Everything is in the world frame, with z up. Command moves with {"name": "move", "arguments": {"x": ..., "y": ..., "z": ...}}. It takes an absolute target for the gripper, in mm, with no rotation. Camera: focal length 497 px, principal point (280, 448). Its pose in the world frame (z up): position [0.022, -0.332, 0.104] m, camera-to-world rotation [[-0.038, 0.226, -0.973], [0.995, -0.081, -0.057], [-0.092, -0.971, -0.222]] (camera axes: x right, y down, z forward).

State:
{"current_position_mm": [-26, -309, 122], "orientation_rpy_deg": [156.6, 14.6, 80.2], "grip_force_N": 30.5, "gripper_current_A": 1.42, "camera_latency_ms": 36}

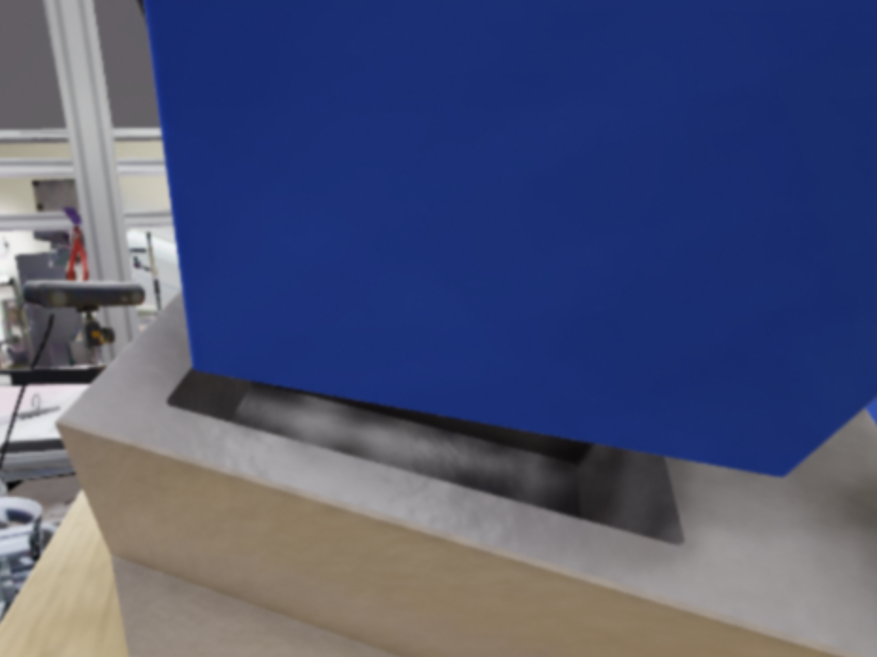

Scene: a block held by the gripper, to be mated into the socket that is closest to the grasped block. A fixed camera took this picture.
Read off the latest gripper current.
1.42 A

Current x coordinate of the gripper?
-26
